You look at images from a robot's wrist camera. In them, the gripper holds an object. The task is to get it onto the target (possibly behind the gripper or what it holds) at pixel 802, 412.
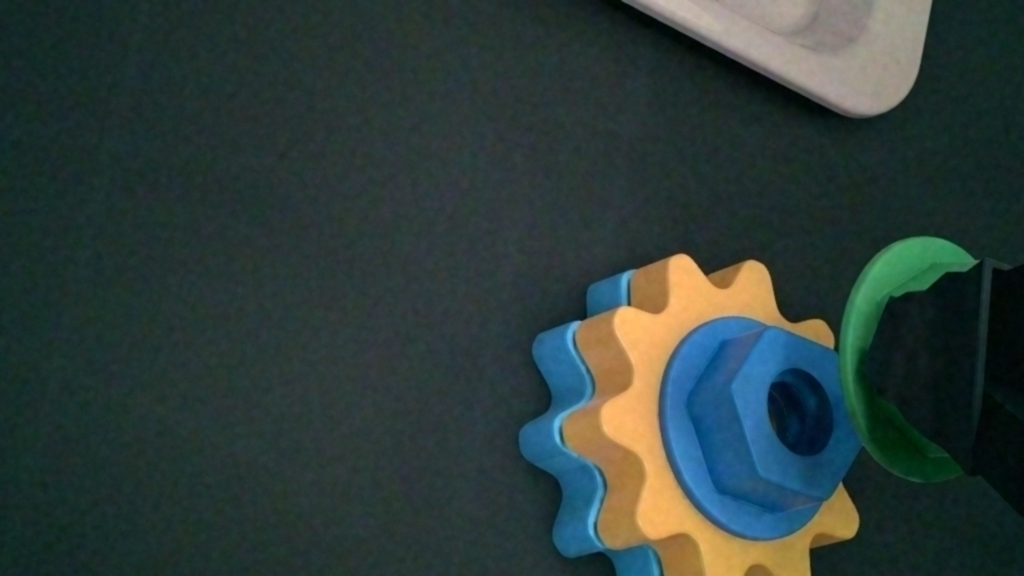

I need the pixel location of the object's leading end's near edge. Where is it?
[837, 382]
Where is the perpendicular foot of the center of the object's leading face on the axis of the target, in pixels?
[919, 378]
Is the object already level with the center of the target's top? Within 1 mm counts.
no
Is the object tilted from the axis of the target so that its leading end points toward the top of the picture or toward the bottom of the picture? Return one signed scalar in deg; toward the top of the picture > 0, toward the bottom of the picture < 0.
+11
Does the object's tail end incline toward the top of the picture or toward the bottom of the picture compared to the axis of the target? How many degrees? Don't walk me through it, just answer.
down, 11°
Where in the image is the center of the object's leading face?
[920, 359]
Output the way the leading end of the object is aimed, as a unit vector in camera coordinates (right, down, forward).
[-0.64, 0.04, 0.77]
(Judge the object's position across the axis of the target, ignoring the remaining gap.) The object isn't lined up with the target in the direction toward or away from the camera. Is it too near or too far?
Too far
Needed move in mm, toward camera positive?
1 mm
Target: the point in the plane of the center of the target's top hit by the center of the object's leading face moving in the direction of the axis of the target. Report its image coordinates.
[803, 394]
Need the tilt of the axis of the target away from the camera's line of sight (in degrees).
46°
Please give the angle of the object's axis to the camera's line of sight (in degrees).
49°
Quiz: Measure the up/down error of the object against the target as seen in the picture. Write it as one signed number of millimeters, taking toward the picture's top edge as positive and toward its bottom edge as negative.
+3 mm
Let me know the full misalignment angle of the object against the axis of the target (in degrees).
11°
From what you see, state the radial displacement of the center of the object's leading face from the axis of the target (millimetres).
3 mm
